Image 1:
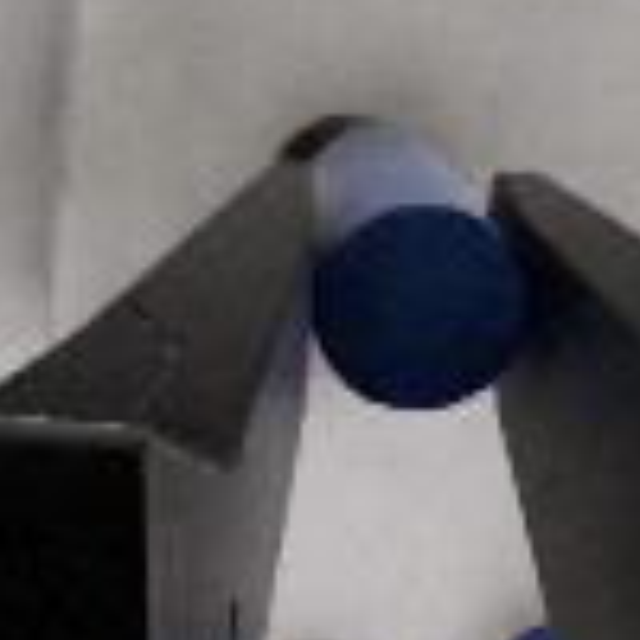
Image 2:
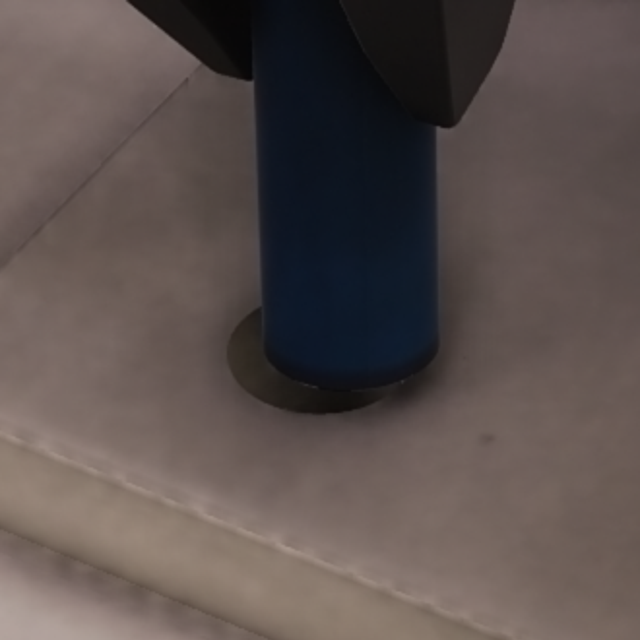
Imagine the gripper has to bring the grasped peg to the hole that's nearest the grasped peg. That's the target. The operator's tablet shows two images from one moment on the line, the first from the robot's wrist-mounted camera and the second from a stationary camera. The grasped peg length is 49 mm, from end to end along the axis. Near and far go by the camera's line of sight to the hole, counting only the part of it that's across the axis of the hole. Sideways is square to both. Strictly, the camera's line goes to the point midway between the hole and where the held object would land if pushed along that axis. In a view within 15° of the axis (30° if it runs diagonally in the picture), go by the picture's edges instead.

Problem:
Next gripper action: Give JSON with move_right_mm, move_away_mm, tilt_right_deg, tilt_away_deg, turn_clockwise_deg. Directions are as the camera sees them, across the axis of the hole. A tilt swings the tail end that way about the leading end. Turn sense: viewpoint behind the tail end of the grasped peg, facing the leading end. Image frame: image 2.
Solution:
{"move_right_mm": -2.8, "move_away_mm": 1.7, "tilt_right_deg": 1, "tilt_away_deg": -8, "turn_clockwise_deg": 0}

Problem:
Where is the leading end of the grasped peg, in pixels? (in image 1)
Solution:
(376, 195)

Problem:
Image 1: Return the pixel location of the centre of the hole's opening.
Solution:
(345, 187)

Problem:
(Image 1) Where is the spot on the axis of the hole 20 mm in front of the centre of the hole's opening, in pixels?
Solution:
(369, 246)

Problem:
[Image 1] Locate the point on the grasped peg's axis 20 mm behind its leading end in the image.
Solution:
(391, 232)

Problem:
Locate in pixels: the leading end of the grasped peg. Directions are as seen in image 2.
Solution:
(351, 346)

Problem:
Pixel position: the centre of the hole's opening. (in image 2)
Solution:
(320, 351)

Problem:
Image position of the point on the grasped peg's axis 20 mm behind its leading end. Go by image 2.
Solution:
(346, 156)

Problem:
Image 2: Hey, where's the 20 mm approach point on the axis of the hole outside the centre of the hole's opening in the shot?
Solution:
(318, 180)

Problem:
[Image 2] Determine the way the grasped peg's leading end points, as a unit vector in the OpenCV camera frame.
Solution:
[0.07, 0.82, 0.56]

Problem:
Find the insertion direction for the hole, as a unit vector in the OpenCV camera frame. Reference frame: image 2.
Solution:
[0.06, 0.74, 0.67]

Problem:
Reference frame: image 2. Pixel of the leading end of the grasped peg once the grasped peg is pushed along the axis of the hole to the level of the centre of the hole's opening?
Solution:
(351, 363)

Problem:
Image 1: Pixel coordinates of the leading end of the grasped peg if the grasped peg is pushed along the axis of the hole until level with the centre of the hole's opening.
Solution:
(374, 190)

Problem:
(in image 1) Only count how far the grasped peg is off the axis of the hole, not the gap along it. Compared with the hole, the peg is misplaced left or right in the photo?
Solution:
Right

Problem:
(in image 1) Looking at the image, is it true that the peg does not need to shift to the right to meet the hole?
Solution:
Yes
